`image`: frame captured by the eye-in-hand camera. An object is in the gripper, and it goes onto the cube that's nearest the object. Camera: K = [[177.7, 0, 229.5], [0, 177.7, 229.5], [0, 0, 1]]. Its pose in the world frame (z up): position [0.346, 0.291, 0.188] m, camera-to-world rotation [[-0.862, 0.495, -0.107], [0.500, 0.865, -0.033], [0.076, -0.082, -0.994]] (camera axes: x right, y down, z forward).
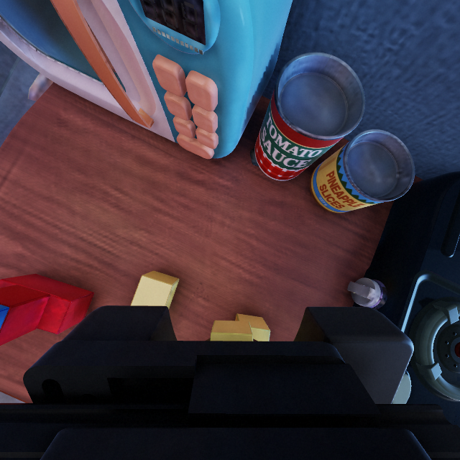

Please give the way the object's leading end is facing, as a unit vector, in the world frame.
[-0.01, 0.13, -0.99]
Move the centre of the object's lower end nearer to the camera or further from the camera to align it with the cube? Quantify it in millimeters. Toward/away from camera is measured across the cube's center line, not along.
15.2 mm further
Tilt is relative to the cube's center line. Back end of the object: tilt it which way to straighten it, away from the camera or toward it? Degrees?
Away from the camera, 7°
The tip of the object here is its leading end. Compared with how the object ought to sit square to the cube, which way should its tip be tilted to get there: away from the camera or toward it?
Toward it
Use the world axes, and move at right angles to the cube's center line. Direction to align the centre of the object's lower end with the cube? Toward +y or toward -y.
+y
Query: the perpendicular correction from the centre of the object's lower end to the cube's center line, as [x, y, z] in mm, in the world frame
[-12.4, 19.0, 0.0]
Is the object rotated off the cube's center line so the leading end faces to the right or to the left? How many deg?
2° right
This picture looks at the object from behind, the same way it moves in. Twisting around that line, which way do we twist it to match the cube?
Clockwise.
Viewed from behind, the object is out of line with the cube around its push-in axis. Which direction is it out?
Counterclockwise
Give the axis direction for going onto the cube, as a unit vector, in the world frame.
[0.00, 0.00, -1.00]
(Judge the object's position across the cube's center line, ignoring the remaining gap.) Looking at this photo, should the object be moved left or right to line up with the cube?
It should be moved right.
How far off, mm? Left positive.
16.9 mm
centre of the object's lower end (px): (231, 338)
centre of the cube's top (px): (252, 344)
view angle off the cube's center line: 30°
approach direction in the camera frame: [-0.08, 0.08, 0.99]
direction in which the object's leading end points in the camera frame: [0.00, 0.19, 0.98]
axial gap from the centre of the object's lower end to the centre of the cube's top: 8.3 mm
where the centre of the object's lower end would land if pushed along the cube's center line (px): (230, 333)
